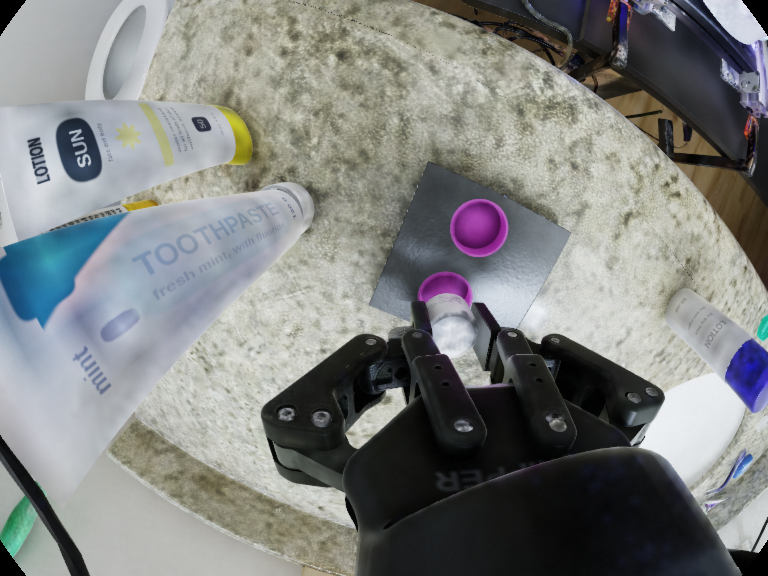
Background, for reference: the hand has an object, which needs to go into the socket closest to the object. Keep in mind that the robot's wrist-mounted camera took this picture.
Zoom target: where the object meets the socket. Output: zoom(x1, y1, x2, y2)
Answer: zoom(380, 270, 480, 370)
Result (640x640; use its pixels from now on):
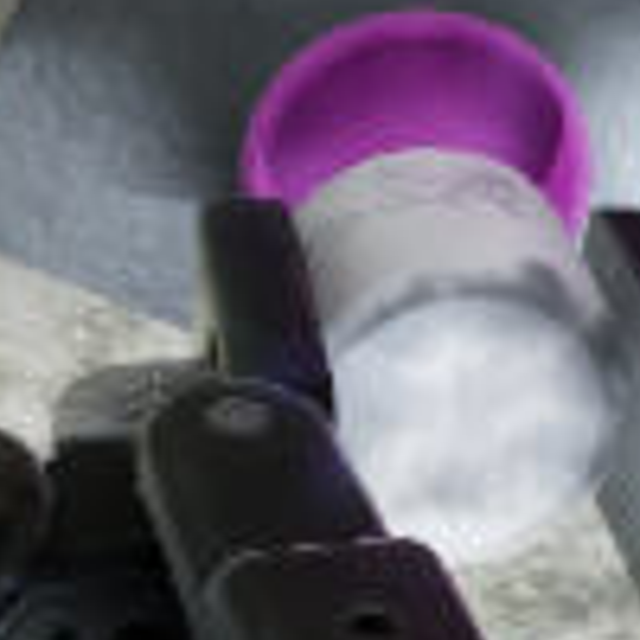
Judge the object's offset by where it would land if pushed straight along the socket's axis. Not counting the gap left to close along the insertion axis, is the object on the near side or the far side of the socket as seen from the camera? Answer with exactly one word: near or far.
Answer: far
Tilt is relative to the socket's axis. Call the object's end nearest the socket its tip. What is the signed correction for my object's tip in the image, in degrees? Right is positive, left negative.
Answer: 6°
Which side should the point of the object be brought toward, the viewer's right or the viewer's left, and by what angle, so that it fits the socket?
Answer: The viewer's right, 6°
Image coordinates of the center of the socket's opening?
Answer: (417, 178)
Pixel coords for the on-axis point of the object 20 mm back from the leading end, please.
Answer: (457, 414)
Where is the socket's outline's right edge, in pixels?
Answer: (579, 158)
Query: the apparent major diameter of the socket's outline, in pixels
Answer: 325 px
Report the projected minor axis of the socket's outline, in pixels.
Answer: 297 px
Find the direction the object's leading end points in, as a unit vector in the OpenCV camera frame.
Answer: [0.02, -0.37, 0.93]
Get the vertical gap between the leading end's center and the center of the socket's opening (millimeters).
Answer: 16.3 mm
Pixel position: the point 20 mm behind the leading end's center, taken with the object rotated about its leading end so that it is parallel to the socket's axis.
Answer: (431, 416)
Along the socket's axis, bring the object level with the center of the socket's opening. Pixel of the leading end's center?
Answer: (411, 220)
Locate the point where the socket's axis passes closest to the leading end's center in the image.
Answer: (426, 255)
